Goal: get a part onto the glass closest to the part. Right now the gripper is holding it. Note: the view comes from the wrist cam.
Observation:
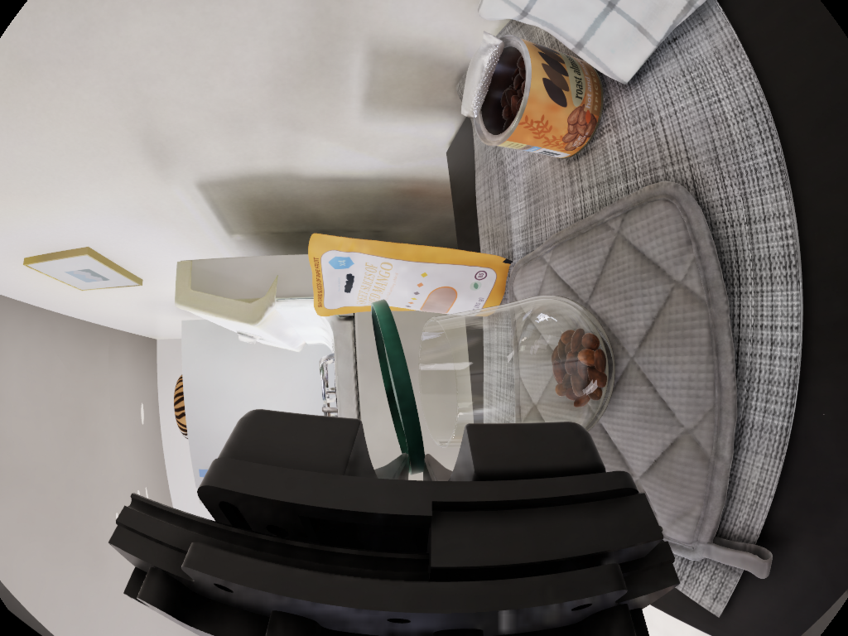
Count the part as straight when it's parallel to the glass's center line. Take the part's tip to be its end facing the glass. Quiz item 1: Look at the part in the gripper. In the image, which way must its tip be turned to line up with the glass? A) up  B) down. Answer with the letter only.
B
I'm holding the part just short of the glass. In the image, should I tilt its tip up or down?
Down
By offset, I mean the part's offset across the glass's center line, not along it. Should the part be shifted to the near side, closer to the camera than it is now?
No
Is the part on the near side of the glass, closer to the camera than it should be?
Yes
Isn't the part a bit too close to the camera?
Yes
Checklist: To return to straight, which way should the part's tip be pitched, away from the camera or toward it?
The tip should be pitched 6° away from the camera.
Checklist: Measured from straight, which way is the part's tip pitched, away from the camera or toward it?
The tip is pitched 6° toward the camera.
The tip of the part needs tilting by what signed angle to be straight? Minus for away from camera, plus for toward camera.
-6°
